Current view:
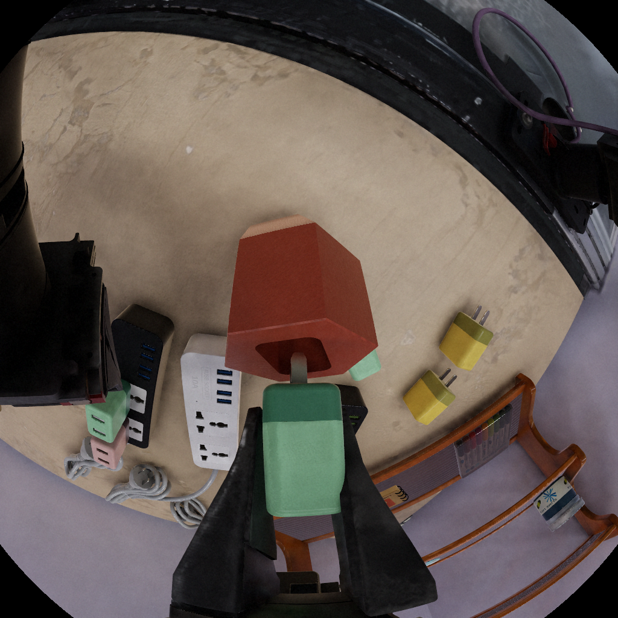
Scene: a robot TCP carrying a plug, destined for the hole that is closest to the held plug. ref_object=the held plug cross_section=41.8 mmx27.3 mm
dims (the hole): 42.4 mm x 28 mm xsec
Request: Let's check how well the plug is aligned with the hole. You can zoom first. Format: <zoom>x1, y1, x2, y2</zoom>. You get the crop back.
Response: <zoom>120, 250, 430, 560</zoom>
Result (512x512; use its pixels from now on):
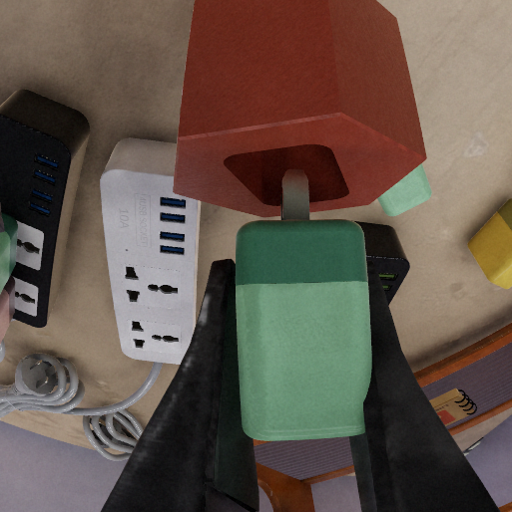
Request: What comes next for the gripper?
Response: Roll the plug 18° counterclockwise, as seen from its back end. Shift the plug 8.4 mm away from the camera. Then guide it straight in.
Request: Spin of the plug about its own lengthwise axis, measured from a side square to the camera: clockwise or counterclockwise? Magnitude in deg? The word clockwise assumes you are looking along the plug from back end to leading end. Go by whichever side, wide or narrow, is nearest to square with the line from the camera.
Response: 4° clockwise
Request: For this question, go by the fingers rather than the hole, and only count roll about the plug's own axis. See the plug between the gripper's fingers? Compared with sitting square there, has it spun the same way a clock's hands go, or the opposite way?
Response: It has spun the same way as a clock's hands, by 7°.
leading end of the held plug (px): (293, 178)
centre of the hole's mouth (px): (292, 180)
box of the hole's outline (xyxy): [215, 141, 351, 207]
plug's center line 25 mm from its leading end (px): (296, 274)
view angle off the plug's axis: 69°
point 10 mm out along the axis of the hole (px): (294, 214)
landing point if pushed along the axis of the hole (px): (292, 168)
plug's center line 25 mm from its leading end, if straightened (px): (298, 274)
